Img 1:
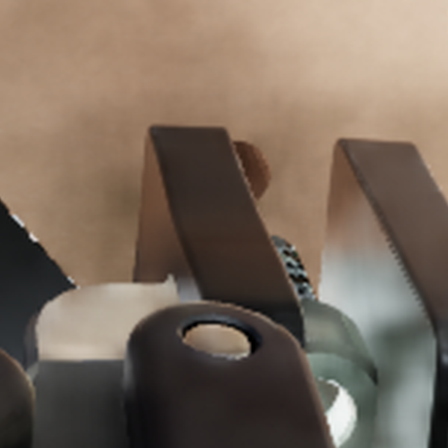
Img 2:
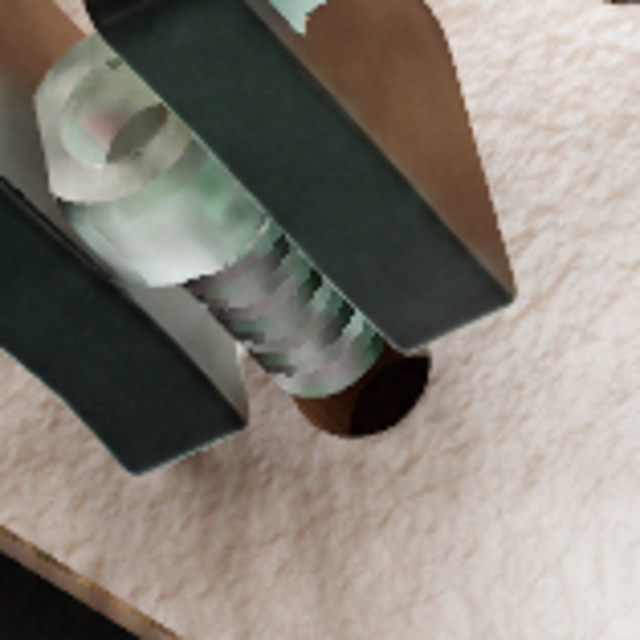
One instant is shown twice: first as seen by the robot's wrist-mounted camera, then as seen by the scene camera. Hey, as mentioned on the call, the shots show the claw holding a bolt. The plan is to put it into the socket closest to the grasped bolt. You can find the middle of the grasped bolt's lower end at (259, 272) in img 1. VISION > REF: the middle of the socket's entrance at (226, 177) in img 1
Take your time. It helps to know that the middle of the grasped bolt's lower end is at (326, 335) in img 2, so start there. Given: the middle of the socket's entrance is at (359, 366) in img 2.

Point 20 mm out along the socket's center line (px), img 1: (275, 317)
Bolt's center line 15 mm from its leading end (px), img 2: (203, 203)
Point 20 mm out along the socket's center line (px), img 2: (247, 253)
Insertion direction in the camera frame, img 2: [0.30, 0.26, 0.92]
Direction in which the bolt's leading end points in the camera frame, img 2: [0.43, 0.42, 0.80]
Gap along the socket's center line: 0.0111 m
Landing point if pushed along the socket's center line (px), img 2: (386, 395)
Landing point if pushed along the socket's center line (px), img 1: (233, 197)

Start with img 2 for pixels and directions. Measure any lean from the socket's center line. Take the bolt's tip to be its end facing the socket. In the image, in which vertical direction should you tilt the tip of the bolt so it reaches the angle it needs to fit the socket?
Up

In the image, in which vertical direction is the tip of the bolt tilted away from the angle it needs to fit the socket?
Down

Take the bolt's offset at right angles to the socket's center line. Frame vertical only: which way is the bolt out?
Toward the bottom

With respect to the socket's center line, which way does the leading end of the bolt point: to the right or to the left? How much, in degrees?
8 deg right

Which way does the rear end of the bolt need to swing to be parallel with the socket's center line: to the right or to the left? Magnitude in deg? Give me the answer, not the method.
8 deg right
